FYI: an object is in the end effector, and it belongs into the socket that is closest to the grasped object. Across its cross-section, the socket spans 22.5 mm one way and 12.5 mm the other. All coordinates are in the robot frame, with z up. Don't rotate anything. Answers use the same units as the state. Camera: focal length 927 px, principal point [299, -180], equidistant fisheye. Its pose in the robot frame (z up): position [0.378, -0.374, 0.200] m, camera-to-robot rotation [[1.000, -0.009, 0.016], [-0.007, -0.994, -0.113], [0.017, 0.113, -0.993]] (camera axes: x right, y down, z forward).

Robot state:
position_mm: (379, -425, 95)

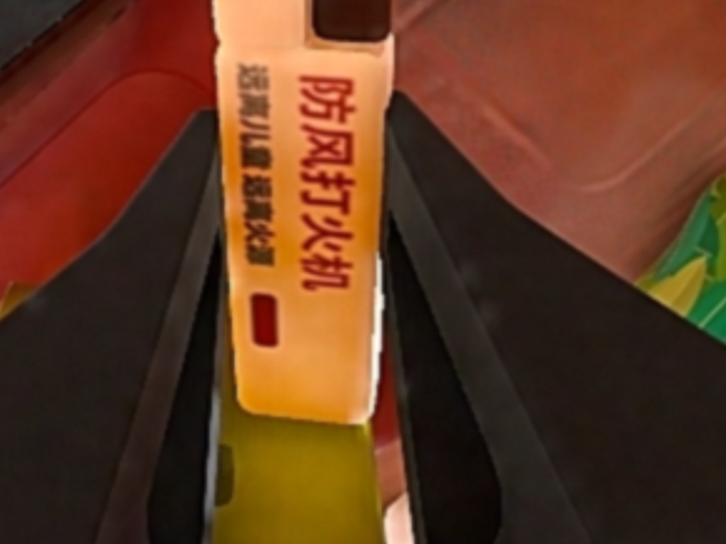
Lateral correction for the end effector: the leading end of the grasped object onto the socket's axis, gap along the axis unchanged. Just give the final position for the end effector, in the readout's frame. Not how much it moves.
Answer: (357, -425, 110)

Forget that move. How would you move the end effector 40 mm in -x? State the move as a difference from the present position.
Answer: (-40, 0, 0)
